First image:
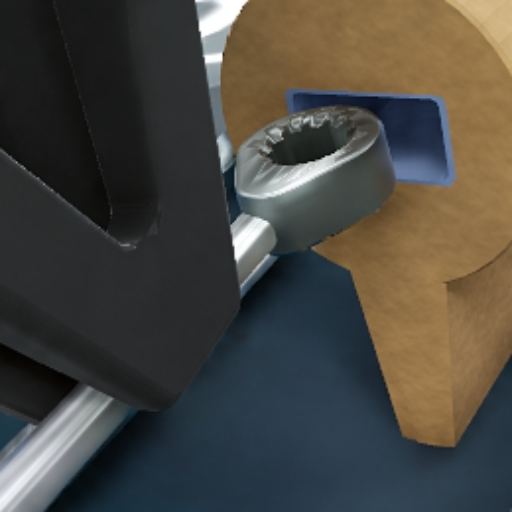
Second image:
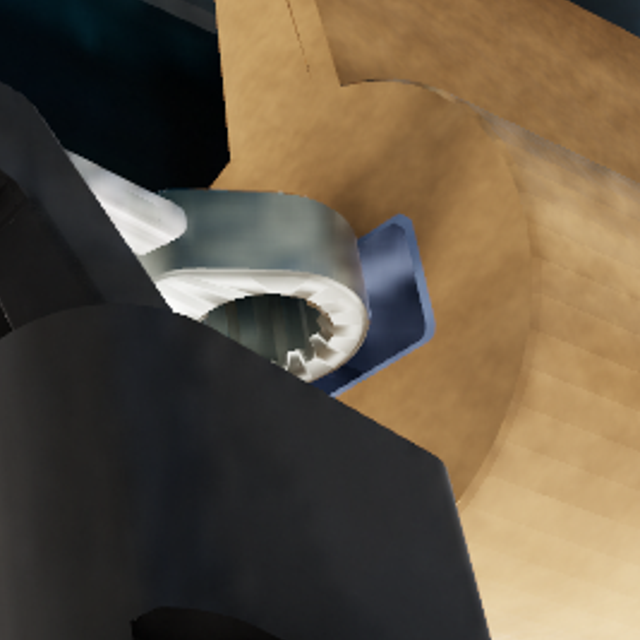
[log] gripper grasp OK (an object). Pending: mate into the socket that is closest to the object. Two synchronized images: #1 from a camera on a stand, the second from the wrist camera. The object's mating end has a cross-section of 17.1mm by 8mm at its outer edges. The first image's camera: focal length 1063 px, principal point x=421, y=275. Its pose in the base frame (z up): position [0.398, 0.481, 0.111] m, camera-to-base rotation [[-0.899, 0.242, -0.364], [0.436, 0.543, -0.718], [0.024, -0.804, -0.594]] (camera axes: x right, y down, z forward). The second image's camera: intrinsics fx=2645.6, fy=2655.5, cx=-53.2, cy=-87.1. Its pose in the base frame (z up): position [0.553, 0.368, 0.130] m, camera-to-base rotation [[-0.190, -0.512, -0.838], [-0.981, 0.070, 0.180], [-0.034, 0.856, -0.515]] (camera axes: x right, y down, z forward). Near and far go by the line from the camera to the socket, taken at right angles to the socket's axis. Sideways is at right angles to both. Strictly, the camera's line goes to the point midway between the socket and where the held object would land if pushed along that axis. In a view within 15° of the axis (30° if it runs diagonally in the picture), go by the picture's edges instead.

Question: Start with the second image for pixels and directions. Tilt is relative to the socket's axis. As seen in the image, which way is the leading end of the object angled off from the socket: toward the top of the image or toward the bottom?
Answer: bottom

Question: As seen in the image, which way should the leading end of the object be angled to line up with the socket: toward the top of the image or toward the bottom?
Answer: top

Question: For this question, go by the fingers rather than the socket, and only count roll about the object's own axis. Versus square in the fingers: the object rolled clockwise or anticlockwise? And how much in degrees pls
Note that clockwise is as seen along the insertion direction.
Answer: 8 degrees clockwise

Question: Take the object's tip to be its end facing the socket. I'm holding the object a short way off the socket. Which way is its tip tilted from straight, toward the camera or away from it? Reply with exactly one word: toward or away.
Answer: toward

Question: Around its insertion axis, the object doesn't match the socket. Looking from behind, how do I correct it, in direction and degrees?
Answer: Clockwise by 2°

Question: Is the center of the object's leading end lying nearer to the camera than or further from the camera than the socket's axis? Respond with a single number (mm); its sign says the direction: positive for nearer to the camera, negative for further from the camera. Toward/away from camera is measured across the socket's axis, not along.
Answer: 2.0
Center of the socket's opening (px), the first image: x=369, y=137
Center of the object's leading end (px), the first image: x=350, y=132
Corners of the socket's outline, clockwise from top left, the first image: x=290, y=92, x=437, y=99, x=450, y=183, x=308, y=171
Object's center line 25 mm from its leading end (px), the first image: x=241, y=254
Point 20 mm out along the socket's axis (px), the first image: x=283, y=219
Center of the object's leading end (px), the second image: x=331, y=329
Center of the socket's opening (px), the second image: x=324, y=331
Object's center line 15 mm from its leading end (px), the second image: x=192, y=264
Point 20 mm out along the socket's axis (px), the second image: x=141, y=260
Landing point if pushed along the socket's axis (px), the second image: x=342, y=333
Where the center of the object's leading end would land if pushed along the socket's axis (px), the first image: x=355, y=128
